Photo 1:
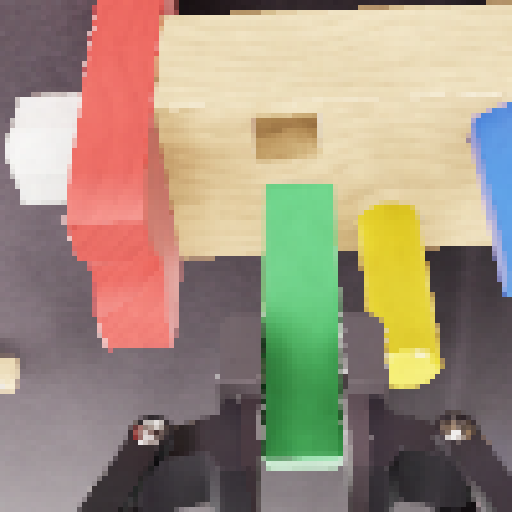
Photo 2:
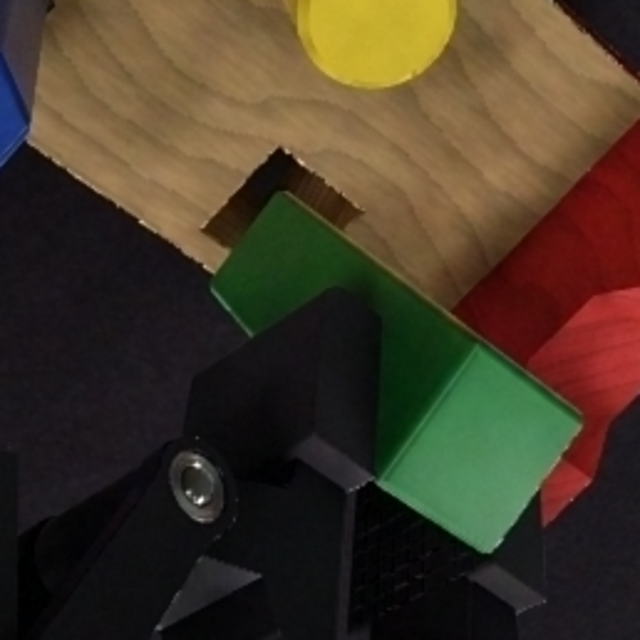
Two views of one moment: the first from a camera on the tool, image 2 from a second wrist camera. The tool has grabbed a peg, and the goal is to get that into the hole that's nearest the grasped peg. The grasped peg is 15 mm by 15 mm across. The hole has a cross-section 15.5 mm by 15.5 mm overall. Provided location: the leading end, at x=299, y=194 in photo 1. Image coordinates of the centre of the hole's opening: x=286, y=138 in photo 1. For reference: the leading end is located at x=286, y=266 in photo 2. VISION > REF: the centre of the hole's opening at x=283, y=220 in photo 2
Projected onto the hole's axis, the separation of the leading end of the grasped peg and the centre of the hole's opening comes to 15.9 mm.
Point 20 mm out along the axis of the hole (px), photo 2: x=303, y=295
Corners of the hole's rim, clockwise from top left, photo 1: x=250, y=117, x=320, y=114, x=320, y=158, x=254, y=161
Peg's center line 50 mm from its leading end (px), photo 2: x=466, y=433
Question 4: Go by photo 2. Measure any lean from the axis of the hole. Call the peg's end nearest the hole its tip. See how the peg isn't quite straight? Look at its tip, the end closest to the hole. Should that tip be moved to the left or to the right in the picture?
Right
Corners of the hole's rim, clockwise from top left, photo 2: x=278, y=146, x=363, y=211, x=287, y=290, x=201, y=229
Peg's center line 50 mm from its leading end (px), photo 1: x=303, y=441
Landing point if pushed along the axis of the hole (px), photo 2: x=271, y=209
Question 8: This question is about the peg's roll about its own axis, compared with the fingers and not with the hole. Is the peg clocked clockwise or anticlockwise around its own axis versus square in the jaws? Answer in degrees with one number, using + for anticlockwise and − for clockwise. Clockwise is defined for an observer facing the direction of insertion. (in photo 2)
1.9
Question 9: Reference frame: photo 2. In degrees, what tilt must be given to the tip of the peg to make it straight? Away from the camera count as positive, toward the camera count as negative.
-7.8°
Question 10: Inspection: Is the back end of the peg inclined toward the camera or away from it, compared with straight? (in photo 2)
The back end is inclined 7.8° toward the camera.
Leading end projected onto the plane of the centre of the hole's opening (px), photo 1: x=297, y=138
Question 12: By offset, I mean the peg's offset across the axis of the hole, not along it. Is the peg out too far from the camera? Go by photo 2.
No
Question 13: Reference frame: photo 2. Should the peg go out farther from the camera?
Yes
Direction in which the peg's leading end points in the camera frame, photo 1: [-0.02, -0.86, 0.51]
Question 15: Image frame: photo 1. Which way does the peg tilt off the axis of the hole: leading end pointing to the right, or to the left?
Right
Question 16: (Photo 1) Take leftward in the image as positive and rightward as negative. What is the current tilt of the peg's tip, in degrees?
-1.7°
